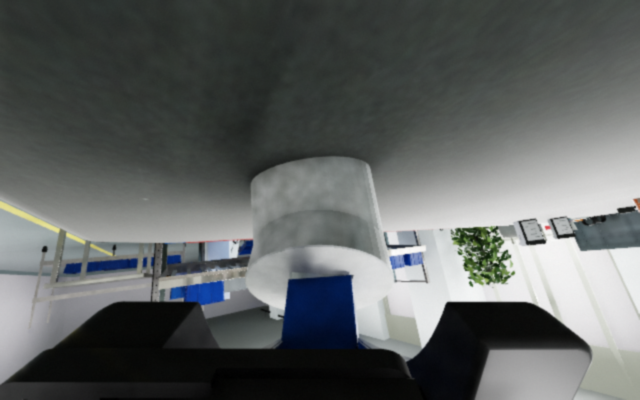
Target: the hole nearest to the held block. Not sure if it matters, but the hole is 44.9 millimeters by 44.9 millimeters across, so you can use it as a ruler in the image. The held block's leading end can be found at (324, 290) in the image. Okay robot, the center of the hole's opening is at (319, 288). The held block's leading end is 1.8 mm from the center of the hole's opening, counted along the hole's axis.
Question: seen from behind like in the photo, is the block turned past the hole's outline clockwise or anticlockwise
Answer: anticlockwise

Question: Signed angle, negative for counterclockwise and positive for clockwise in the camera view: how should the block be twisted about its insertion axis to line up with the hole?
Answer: 14°

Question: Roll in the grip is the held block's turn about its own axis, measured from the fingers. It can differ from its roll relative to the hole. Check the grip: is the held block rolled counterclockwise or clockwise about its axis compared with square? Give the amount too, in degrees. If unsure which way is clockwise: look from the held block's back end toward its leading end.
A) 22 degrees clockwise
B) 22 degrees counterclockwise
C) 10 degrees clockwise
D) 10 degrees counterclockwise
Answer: D

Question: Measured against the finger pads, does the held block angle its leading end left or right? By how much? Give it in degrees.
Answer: right, 1 degree

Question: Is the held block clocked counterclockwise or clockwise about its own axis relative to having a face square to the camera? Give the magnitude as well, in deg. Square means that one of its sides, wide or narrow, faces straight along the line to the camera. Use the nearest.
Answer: counterclockwise, 9 degrees

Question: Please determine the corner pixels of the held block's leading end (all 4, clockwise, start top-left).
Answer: (288, 279), (351, 274), (355, 300), (302, 303)

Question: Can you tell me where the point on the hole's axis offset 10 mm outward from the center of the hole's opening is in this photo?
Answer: (319, 301)

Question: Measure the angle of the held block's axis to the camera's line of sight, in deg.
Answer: 67 degrees

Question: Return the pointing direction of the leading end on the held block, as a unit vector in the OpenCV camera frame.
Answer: [0.01, -0.70, 0.72]

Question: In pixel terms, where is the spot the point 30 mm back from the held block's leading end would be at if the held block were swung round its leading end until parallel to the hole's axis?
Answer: (324, 335)

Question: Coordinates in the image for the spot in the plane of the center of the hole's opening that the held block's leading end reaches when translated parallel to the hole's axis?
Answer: (324, 288)

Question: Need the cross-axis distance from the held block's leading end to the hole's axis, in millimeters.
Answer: 4 mm
